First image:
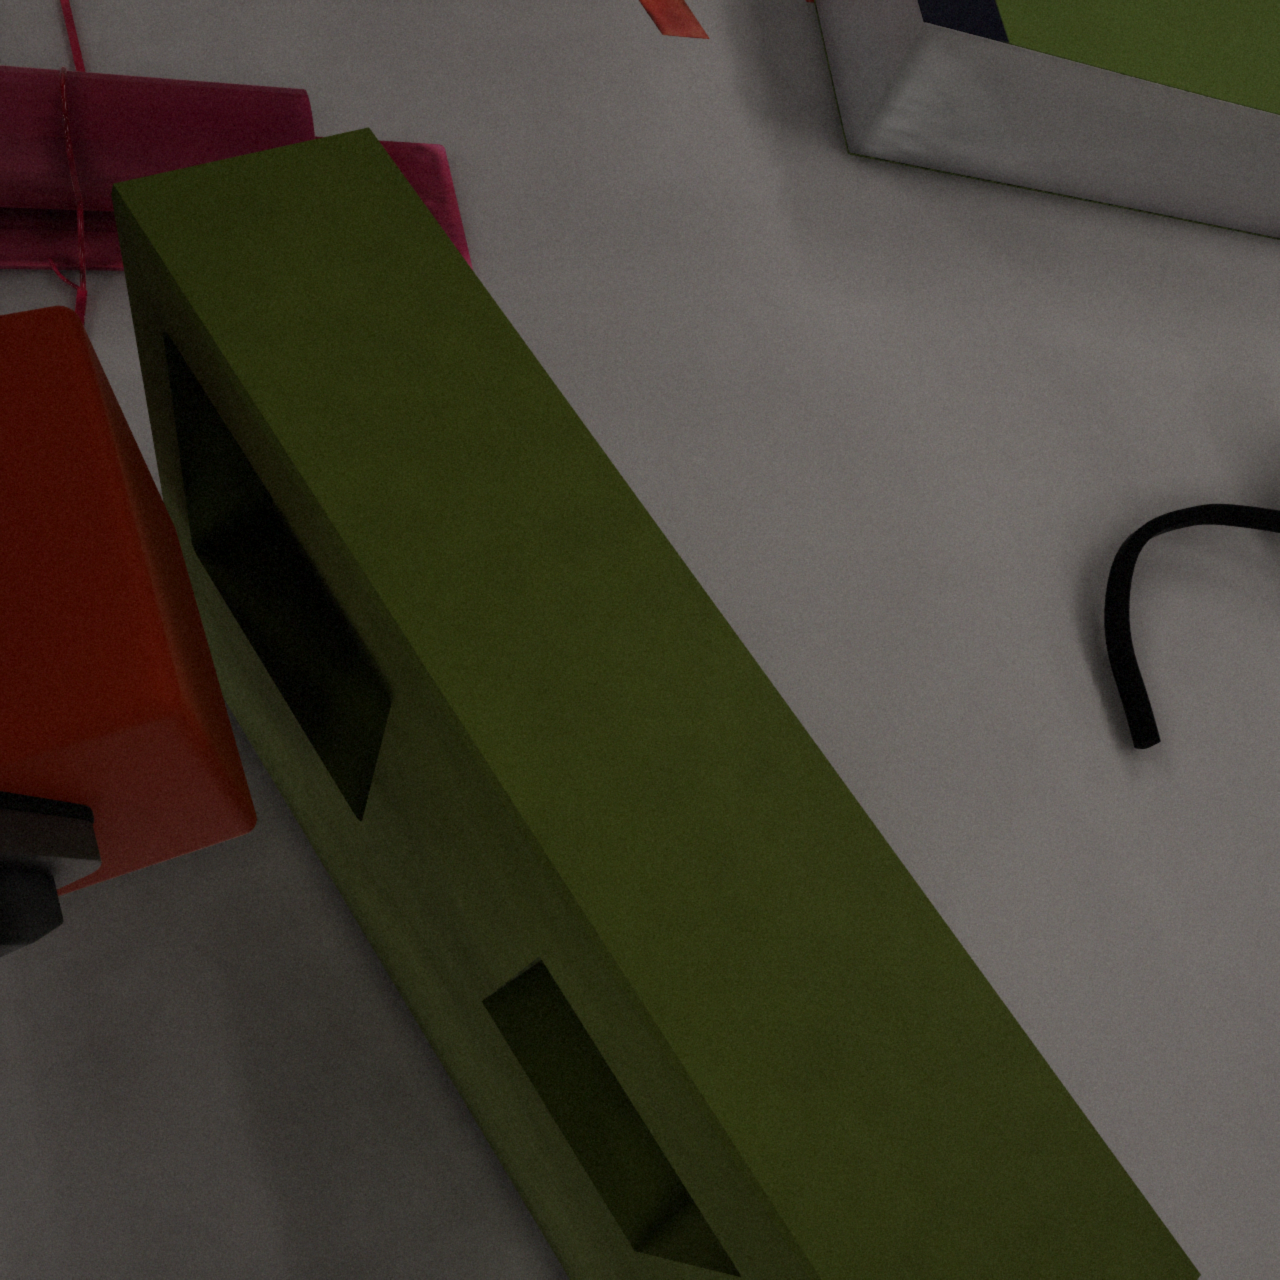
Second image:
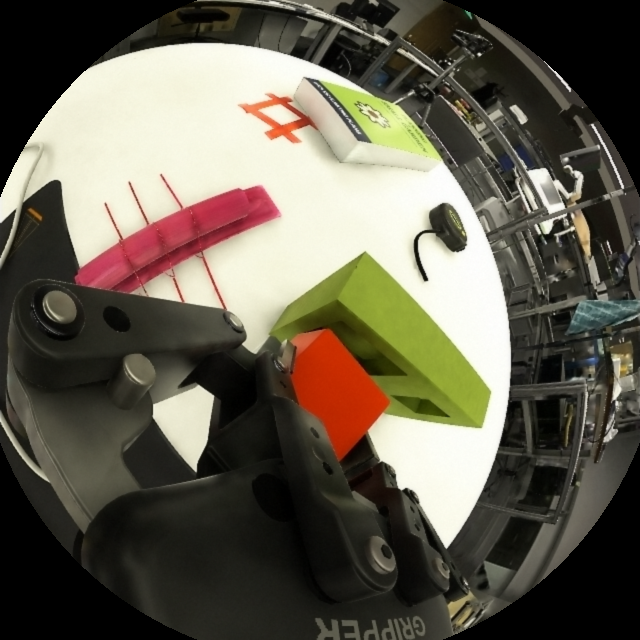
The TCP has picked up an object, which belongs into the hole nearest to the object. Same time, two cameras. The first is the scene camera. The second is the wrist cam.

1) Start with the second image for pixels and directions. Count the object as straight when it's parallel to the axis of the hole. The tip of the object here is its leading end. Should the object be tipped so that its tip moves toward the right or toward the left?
Its tip should move toward the left.

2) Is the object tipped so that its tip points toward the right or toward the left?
Its tip points toward the right.

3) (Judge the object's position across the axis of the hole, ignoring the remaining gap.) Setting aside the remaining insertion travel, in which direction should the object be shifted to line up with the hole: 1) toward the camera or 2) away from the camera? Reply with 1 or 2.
2

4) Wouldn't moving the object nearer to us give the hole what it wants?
No

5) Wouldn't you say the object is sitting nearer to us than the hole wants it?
Yes

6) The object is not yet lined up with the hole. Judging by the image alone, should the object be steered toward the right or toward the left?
Toward the right
